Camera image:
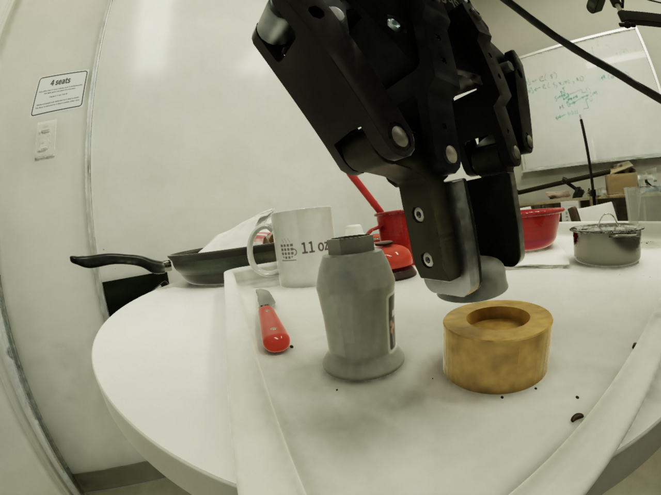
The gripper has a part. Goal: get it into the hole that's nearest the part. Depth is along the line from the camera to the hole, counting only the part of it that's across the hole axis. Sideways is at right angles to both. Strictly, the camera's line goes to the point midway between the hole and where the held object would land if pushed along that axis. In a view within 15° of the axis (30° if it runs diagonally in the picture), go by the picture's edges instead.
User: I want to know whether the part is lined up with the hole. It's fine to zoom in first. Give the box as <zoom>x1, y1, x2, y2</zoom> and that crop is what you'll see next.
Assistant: <zoom>350, 200, 570, 420</zoom>
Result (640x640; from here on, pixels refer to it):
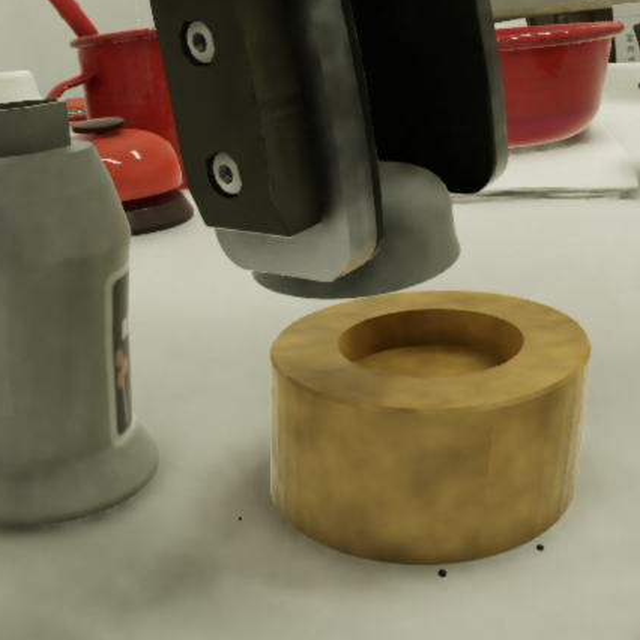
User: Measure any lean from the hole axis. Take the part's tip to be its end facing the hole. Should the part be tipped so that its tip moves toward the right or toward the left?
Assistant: Its tip should move toward the left.
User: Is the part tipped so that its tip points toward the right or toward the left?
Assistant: Its tip points toward the right.
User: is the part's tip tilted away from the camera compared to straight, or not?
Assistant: yes
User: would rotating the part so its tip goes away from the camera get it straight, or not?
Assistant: no
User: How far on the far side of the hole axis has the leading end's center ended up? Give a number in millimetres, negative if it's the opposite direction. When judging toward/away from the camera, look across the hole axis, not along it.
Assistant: -17
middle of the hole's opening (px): (430, 339)
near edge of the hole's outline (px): (434, 377)
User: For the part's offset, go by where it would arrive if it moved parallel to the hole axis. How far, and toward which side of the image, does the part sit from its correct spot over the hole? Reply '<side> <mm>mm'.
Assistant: left 11mm
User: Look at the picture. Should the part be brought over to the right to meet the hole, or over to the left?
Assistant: right
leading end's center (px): (355, 256)
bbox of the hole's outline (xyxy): [337, 308, 524, 377]
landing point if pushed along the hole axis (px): (356, 382)
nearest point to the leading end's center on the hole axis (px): (431, 224)
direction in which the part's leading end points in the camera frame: [0.21, 0.97, 0.13]
